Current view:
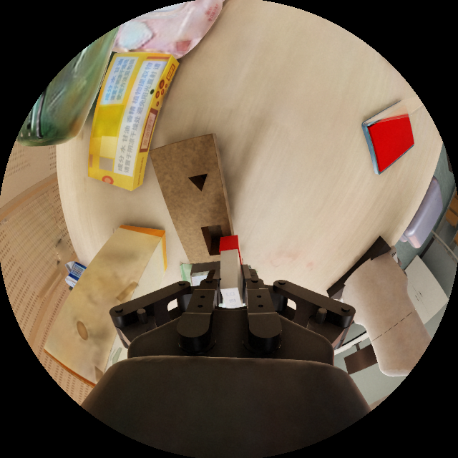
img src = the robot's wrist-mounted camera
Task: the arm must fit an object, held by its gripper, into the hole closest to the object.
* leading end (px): [232, 250]
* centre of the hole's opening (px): [214, 241]
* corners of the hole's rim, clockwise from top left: [200, 227], [220, 224], [227, 253], [209, 255]
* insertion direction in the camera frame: [0.00, -0.56, 0.83]
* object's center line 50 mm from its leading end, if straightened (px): [233, 289]
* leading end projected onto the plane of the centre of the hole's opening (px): [231, 248]
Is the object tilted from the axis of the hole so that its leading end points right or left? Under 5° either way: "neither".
neither
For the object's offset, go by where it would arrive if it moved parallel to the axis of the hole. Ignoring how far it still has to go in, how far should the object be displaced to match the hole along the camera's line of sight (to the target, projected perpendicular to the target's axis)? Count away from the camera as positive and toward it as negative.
-8.5 mm
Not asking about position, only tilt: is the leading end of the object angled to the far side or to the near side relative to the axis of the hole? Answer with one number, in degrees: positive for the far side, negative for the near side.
+4.1
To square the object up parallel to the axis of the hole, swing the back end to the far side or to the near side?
far side
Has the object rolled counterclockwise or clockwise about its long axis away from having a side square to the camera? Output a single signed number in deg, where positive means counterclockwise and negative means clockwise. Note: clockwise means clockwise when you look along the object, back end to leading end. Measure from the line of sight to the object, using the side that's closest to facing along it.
+8.8
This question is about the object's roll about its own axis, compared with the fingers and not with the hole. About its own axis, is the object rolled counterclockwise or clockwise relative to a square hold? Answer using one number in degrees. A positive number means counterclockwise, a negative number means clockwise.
+7.9
